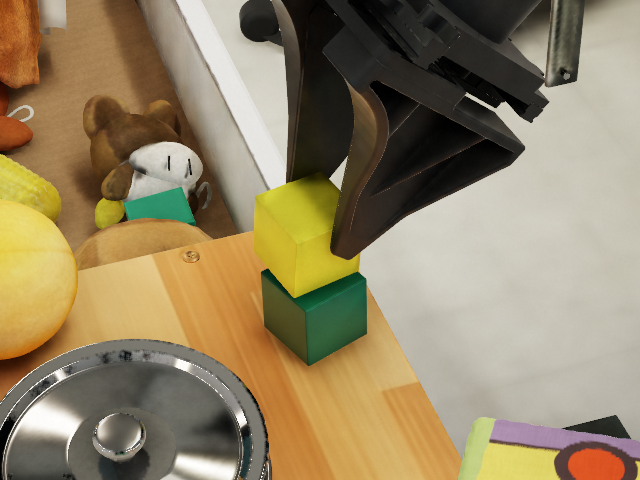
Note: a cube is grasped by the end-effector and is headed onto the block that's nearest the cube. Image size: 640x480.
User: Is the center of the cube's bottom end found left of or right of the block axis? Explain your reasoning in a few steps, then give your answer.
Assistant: Bottom at (306, 261), block at (313, 274)
Gap along the axis ≈ 2.0 mm
Pushed straight on, it lands at (306, 265)
Its miss has a component of 6.8 px left
Scale that way ≈ 2.64 px/mm
Offset = 6.8 / 2.64 = 2.6 mm
=> Left

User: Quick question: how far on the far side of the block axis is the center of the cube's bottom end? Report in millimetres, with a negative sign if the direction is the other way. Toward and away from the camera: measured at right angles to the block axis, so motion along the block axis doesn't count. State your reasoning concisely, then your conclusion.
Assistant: Bottom at (306, 261), block at (313, 274)
Gap along the axis ≈ 2.0 mm
Pushed straight on, it lands at (306, 265)
Its miss has a component of 9.8 px away from the camera
Scale that way ≈ 1.76 px/mm
Offset = 9.8 / 1.76 = 5.6 mm
=> 5.6

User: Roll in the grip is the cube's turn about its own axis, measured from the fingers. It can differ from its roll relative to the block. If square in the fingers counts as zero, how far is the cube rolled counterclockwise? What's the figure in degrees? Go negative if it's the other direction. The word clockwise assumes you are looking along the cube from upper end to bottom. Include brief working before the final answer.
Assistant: Across its bottom, its midline runs from (272, 275) to (338, 247)
Square in the fingers, that would run from (272, 274) to (339, 248)
So it's rolled about 1° counterclockwise
=> 1

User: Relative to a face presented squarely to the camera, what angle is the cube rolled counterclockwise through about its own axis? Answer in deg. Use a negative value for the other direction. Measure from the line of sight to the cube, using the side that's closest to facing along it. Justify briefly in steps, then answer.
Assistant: Across its bottom, its midline runs from (272, 275) to (338, 247)
Square to the camera, that would run from (267, 258) to (344, 263)
So it's rolled about 35° counterclockwise
=> 35

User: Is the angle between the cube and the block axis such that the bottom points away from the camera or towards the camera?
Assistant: Away

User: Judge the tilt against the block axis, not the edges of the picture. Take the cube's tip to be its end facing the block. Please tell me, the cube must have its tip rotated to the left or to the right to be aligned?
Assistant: To the right.

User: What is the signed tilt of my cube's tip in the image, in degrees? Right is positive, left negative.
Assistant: -4°

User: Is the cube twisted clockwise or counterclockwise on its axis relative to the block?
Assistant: Clockwise
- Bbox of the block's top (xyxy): [259, 239, 367, 312]
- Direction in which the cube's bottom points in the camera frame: [-0.05, 0.72, 0.69]
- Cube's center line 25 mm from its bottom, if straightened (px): (304, 210)
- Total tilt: 5 degrees
